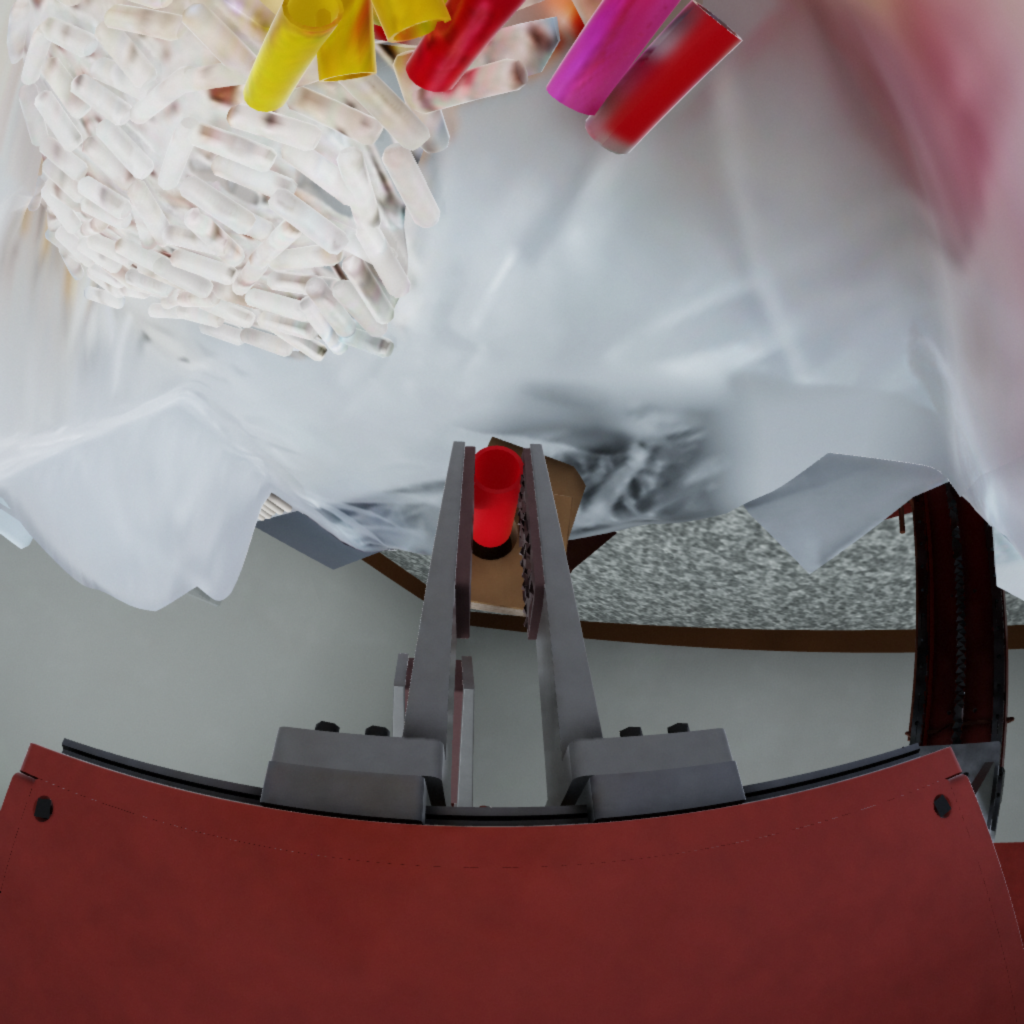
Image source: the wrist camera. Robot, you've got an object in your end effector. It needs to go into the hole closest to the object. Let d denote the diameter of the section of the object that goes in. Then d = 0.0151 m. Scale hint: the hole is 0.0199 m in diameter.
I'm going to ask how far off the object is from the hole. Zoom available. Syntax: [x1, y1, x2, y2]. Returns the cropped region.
[420, 450, 570, 600]
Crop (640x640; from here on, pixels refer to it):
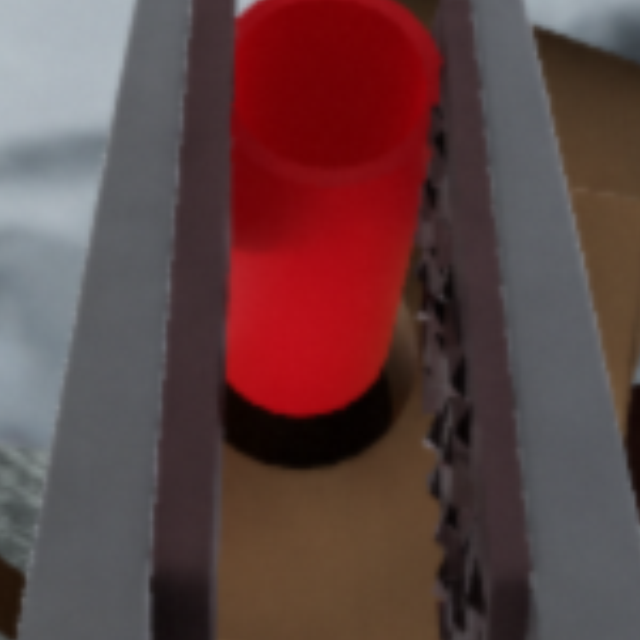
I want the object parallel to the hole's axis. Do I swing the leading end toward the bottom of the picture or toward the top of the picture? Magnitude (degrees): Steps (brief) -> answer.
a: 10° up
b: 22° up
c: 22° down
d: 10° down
Leading end at (300, 335)
30 mm back along its center line: (317, 176)
If it were straight, that would be at (317, 247)
The difference has a component of 73.2 px toward the top of the picture
At about 13.7 px/mm, that's 73.2 / 13.7 = 5.3 mm
Its rear end leans asin(5.3 / 30) = 10° that way, so its leading end points toward the bottom of the picture
So: a
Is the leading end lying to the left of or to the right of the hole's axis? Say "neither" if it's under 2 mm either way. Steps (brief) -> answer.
Leading end at (300, 335), hole at (300, 352)
Gap along the axis ≈ 3.0 mm
Pushed straight in, it lands at (298, 342)
Its miss has a component of 1.8 px left
Scale that way ≈ 11.81 px/mm
Offset = 1.8 / 11.81 = 0.2 mm
So: neither
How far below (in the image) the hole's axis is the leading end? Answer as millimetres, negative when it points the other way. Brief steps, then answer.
Leading end at (300, 335), hole at (300, 352)
Gap along the axis ≈ 3.0 mm
Pushed straight in, it lands at (298, 342)
Its miss has a component of 9.8 px toward the top of the picture
Scale that way ≈ 11.58 px/mm
Offset = 9.8 / 11.58 = 0.8 mm
So: -0.8
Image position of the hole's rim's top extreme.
(301, 238)
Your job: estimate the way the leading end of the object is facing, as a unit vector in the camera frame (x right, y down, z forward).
[-0.08, 0.41, 0.91]
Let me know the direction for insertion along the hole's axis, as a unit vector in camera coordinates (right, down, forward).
[-0.08, 0.24, 0.97]
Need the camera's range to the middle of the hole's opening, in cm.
18.6 cm
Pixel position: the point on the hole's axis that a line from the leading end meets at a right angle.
(301, 345)
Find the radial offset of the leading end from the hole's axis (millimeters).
0.9
